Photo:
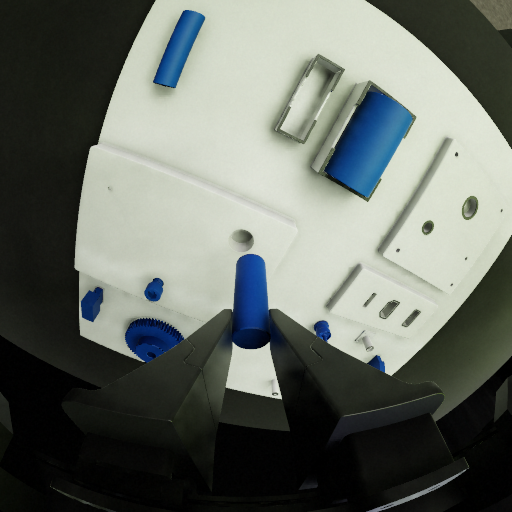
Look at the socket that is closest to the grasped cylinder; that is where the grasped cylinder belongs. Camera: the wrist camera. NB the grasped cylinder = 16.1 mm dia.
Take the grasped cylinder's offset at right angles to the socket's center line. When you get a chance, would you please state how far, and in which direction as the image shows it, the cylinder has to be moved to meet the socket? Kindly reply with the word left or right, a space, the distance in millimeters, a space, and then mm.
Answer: left 6.3 mm
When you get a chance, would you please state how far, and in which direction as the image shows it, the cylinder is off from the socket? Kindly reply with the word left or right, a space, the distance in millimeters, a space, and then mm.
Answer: right 6.3 mm
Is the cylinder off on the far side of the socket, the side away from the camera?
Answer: No
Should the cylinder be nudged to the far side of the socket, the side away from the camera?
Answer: Yes
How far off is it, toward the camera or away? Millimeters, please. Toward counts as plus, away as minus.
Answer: +1.8 mm
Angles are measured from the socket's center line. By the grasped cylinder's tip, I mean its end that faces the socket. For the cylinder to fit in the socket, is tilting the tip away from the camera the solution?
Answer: Yes
